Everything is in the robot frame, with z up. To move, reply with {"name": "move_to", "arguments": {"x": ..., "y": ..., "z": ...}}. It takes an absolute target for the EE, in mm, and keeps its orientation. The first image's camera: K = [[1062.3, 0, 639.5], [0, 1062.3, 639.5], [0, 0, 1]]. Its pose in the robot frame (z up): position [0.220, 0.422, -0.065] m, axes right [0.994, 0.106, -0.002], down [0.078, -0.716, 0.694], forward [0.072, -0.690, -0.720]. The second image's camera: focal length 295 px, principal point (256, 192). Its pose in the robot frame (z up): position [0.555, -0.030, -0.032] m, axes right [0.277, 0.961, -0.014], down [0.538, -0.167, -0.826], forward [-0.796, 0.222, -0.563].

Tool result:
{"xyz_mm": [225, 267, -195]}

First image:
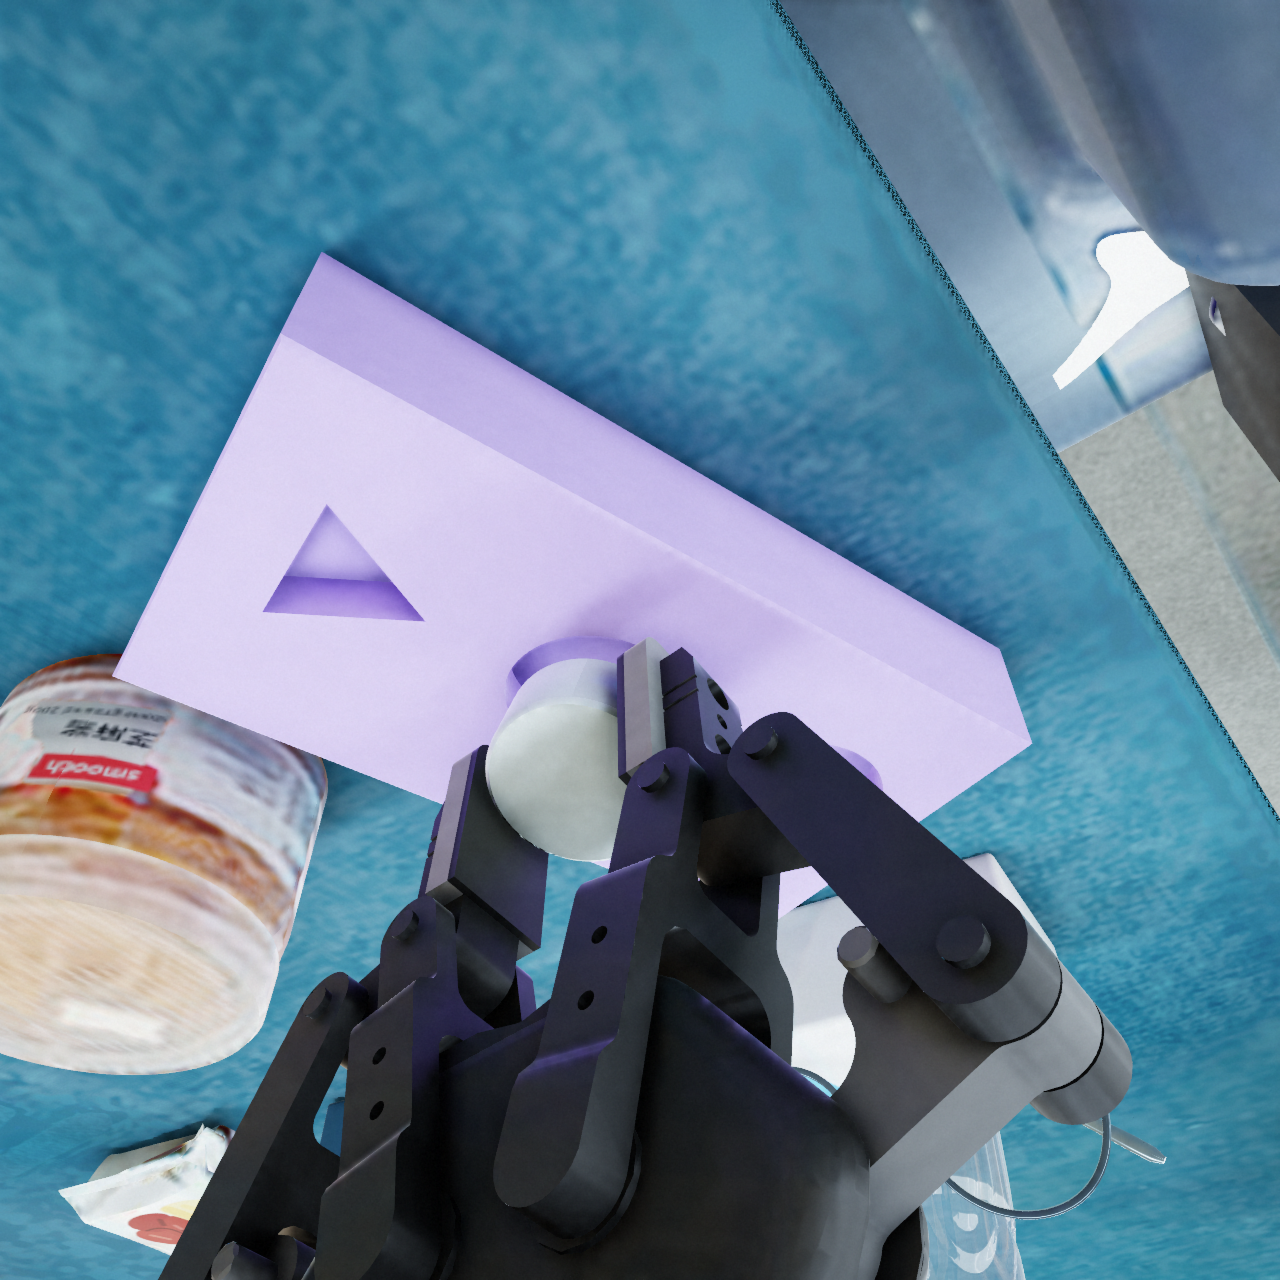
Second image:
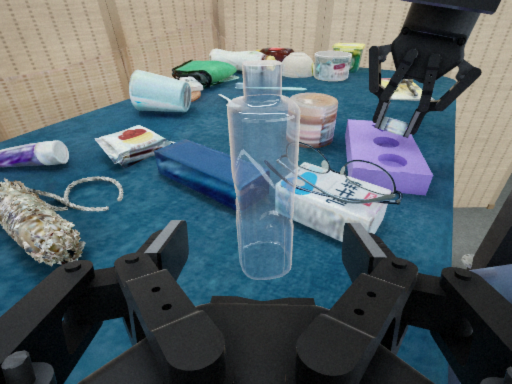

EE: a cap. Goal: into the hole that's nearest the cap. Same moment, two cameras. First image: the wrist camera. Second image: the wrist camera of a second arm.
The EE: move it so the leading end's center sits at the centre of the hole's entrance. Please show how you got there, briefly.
Now at [225, 267, -195]
Move by [0, -4, -14]
x: 225 + 0 = 225
y: 267 - 4 = 263
z: -195 - 14 = -209
Final answer: {"name": "move_to", "arguments": {"x": 225, "y": 263, "z": -209}}
